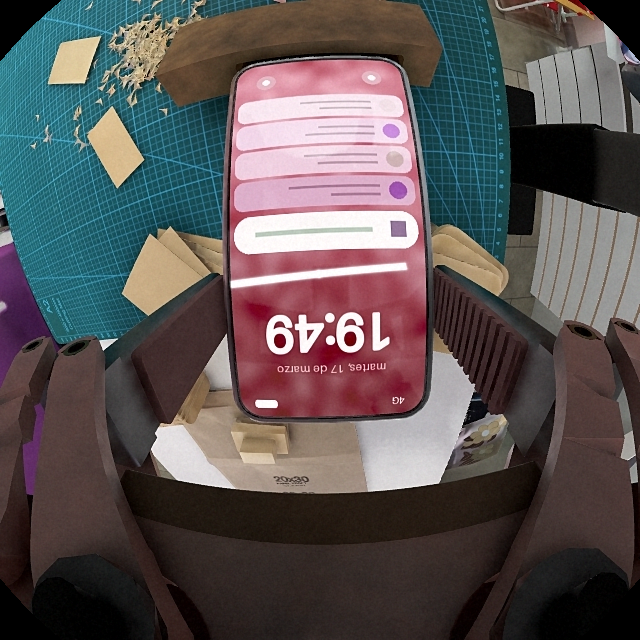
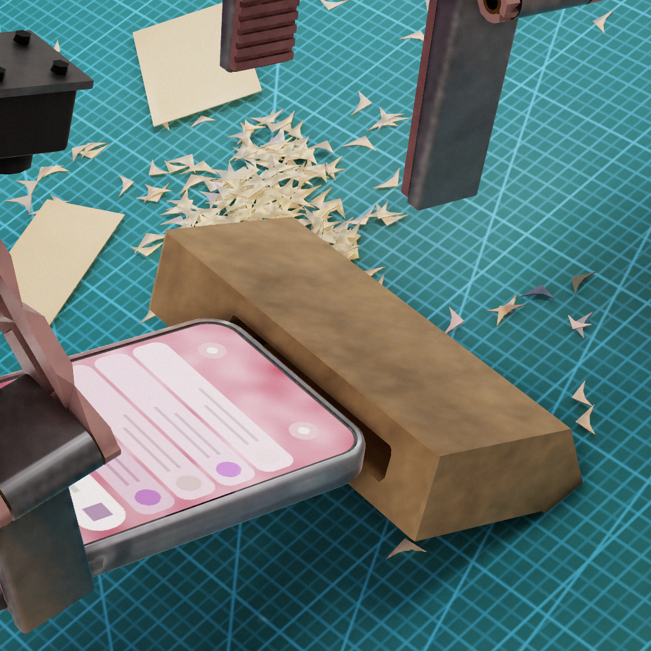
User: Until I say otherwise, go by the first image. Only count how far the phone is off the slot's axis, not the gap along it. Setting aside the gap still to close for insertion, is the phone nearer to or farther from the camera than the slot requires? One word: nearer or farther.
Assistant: nearer
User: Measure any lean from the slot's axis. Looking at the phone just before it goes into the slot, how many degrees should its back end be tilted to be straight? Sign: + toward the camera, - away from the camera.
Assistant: +8.1°
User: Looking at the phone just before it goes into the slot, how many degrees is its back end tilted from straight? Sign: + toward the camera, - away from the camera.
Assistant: -8.1°
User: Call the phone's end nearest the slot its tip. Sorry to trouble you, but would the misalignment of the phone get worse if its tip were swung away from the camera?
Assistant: No
